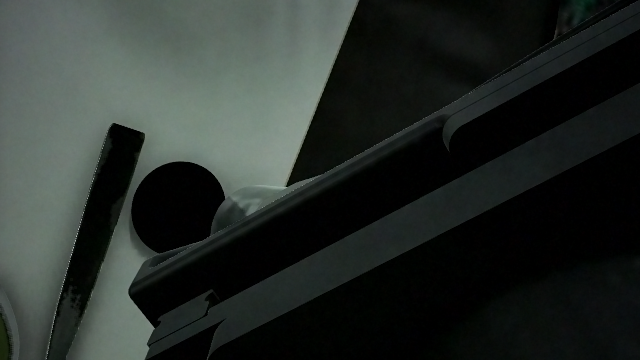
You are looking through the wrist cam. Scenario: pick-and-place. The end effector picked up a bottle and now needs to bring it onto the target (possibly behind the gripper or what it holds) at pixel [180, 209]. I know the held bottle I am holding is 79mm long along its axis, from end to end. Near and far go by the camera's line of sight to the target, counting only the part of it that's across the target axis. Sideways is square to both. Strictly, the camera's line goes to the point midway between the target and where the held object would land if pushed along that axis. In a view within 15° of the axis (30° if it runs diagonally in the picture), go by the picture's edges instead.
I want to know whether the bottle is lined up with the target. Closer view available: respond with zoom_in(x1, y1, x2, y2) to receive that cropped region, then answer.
zoom_in(50, 50, 360, 360)
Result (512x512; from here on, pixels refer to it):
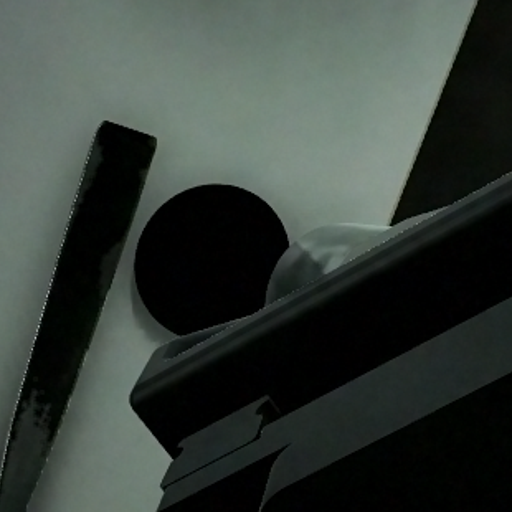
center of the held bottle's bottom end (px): [342, 303]
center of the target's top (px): [216, 263]
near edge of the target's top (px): [143, 230]
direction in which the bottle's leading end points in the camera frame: [-0.48, -0.03, 0.88]
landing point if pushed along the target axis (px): [302, 285]

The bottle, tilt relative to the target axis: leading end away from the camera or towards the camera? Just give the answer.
away

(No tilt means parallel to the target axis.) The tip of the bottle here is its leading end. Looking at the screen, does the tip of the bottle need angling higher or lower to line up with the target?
Higher

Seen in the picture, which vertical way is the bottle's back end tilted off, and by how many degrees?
Up, 4°

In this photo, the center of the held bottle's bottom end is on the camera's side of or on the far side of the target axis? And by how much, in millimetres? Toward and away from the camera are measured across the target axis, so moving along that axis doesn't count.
far side, 20 mm

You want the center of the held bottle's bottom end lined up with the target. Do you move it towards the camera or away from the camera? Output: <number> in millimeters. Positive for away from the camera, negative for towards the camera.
-20
